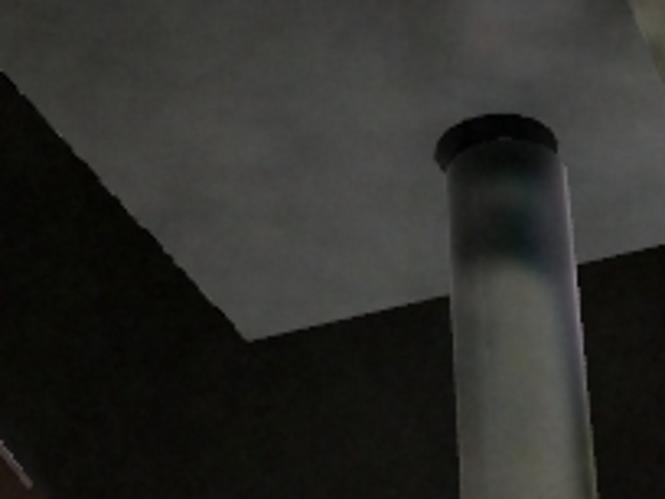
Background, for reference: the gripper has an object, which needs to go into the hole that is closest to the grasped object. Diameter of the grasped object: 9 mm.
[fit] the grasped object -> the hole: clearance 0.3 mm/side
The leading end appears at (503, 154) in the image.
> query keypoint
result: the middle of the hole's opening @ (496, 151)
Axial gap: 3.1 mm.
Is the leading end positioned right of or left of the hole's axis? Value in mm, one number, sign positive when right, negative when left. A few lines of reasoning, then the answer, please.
Leading end at (503, 154), hole at (496, 151)
Gap along the axis ≈ 3.1 mm
Pushed straight in, it lands at (501, 122)
Its miss has a component of 6.9 px right
Scale that way ≈ 12.9 px/mm
Offset = 6.9 / 12.9 = 0.5 mm
Final answer: 0.5
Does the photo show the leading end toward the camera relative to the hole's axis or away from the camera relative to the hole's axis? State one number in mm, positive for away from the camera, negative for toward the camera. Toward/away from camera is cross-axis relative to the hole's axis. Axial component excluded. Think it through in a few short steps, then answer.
Leading end at (503, 154), hole at (496, 151)
Gap along the axis ≈ 3.1 mm
Pushed straight in, it lands at (501, 122)
Its miss has a component of 28.5 px toward the camera
Scale that way ≈ 7.75 px/mm
Offset = 28.5 / 7.75 = 3.7 mm
Final answer: -3.7
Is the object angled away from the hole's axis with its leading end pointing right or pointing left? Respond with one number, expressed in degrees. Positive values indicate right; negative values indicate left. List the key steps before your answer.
Leading end at (503, 154)
20 mm back along its center line: (520, 384)
If it were straight, that would be at (522, 384)
The difference has a component of 1.4 px left
At about 14.28 px/mm, that's 1.4 / 14.28 = 0.1 mm
Its tail end leans asin(0.1 / 20) = 0° that way
Final answer: 0
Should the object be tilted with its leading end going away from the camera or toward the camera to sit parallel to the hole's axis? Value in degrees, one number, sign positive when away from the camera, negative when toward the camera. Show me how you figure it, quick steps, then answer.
If it were straight, the object would be seen about 54° from end-on
It's seen about 54° from end-on
Its tail end leans 54 - 54 = 0°
Final answer: 0
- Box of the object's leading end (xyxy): [452, 123, 555, 184]
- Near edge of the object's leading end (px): (501, 122)
